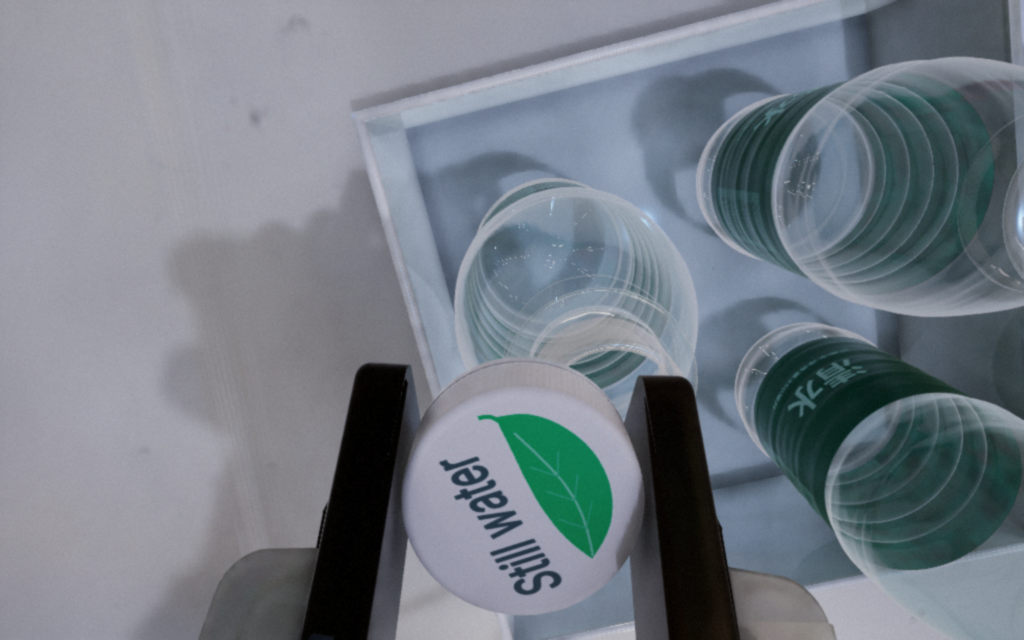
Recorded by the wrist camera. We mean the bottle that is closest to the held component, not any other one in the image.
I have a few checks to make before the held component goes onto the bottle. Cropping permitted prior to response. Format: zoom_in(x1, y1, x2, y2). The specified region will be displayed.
zoom_in(260, 130, 770, 640)
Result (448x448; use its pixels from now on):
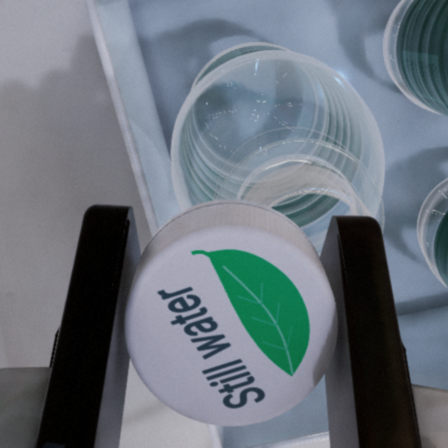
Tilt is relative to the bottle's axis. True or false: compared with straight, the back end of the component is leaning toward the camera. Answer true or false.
true
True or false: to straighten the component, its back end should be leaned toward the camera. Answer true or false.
false
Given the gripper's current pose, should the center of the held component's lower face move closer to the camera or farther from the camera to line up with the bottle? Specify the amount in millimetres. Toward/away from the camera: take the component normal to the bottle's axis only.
Closer, 2 mm
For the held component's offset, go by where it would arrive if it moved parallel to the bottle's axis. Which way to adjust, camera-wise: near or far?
Near.
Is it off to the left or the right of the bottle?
left
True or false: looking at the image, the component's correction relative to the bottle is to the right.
True
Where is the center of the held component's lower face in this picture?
(229, 291)
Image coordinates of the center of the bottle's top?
(310, 252)
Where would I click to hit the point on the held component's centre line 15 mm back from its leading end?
(231, 329)
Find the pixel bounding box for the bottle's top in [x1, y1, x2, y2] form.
[238, 183, 381, 318]
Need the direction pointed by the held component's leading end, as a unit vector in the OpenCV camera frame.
[0.00, -0.16, 0.99]
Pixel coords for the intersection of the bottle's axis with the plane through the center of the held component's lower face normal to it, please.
(313, 263)
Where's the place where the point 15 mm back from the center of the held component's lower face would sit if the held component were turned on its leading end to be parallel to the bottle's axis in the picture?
(231, 337)
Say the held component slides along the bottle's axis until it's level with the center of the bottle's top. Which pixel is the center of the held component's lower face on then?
(229, 280)
